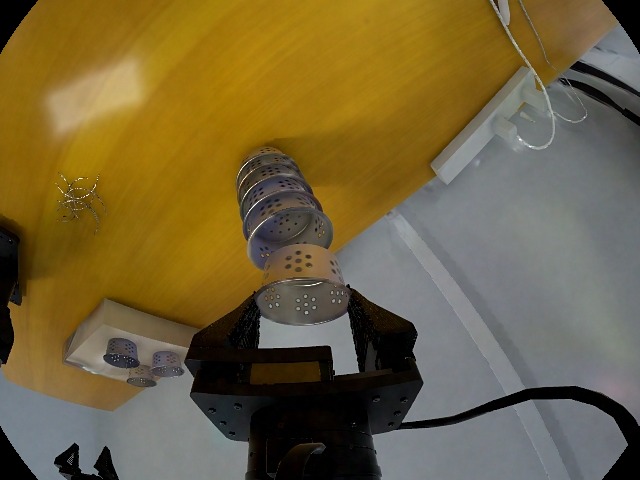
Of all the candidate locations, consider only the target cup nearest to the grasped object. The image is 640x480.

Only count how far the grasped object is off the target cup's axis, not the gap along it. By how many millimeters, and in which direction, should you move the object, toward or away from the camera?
10.8 mm toward the camera

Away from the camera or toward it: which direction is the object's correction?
Toward the camera.

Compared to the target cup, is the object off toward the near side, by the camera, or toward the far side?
Toward the far side, 10.8 mm.

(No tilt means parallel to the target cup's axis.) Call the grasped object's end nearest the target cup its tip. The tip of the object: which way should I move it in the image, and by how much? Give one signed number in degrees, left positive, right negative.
16°
